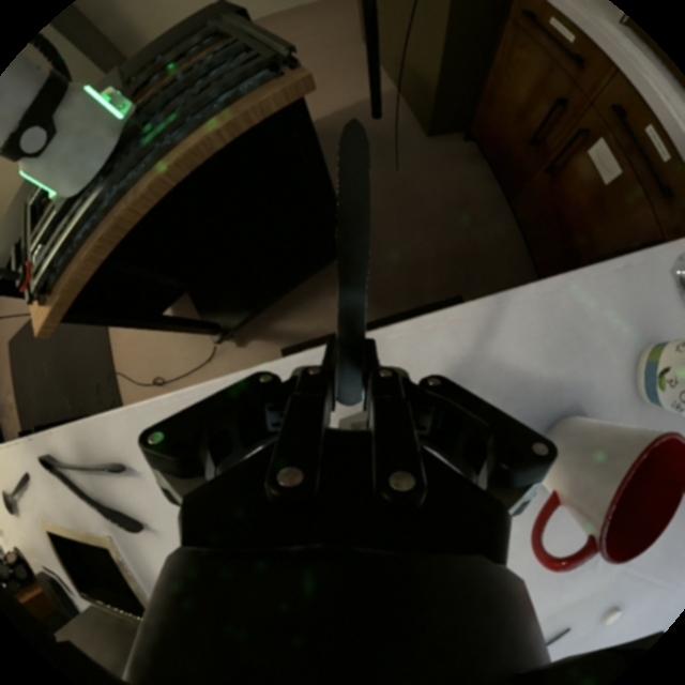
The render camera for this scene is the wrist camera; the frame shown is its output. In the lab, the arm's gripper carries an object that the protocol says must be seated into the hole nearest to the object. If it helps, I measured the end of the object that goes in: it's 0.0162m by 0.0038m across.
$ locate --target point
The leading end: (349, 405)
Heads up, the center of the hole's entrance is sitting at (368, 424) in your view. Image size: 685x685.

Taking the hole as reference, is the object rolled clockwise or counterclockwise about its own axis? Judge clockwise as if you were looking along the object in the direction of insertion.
counterclockwise
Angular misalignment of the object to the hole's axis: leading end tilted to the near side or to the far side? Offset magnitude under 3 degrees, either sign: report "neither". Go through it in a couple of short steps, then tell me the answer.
If it were straight, the object would be seen about 66° from end-on
It's seen about 61° from end-on
Its tail end leans 66 - 61 = 5° to the near side, so its leading end points to the far side
Answer: far side
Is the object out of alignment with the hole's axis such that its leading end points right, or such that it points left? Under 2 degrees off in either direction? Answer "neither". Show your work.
Leading end at (349, 405)
50 mm back along its center line: (351, 319)
If it were straight, that would be at (334, 319)
The difference has a component of 16.8 px right
At about 1.92 px/mm, that's 16.8 / 1.92 = 8.8 mm
Its tail end leans asin(8.8 / 50) = 10° that way, so its leading end points left
Answer: left
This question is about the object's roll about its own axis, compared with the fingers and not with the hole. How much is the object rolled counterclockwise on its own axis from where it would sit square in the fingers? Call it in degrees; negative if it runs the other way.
+9
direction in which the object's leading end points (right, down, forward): [-0.02, 0.96, 0.29]
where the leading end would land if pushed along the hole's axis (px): (352, 426)
